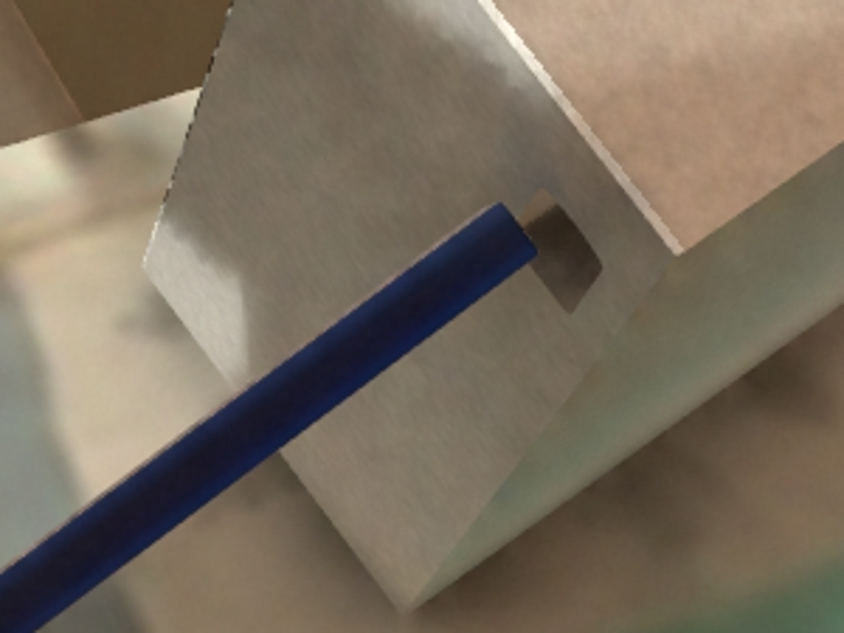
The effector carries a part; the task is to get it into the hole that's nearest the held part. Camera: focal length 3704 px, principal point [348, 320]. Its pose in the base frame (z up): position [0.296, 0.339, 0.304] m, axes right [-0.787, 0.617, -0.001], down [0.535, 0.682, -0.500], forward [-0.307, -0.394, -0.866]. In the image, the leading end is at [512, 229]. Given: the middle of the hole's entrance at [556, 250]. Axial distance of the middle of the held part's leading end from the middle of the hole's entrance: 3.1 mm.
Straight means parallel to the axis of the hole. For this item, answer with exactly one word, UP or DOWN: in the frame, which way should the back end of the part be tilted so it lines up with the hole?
UP

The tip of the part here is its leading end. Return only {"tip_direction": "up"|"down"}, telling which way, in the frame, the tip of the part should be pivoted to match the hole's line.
{"tip_direction": "down"}

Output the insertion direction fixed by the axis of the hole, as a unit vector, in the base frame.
[-1.00, 0.00, 0.00]

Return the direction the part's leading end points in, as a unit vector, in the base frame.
[-0.97, 0.05, 0.22]

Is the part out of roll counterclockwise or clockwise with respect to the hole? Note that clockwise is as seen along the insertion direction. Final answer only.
Clockwise

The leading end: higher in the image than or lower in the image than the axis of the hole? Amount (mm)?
Higher, 2.9 mm

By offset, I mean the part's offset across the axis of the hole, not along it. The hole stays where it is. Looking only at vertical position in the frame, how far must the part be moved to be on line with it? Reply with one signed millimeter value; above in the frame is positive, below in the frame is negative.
-2.9 mm

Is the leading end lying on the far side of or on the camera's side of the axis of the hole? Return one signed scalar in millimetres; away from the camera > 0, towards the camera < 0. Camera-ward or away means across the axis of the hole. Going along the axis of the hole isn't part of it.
-3.5

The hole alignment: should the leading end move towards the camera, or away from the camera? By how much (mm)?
Away, 3.5 mm

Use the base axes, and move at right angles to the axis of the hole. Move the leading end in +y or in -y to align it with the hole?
+y

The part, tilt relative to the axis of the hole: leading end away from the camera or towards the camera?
Towards

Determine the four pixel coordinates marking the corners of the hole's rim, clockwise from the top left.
[542, 181], [606, 264], [569, 317], [508, 237]

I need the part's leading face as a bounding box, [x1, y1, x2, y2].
[484, 199, 542, 258]

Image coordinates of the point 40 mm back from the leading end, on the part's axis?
[36, 586]

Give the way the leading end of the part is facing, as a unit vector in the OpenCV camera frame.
[0.80, -0.60, 0.09]

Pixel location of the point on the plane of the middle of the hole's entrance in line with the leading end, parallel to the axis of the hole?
[548, 205]

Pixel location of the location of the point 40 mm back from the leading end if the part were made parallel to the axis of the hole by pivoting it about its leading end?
[31, 557]

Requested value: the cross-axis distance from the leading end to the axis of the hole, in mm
4.5 mm
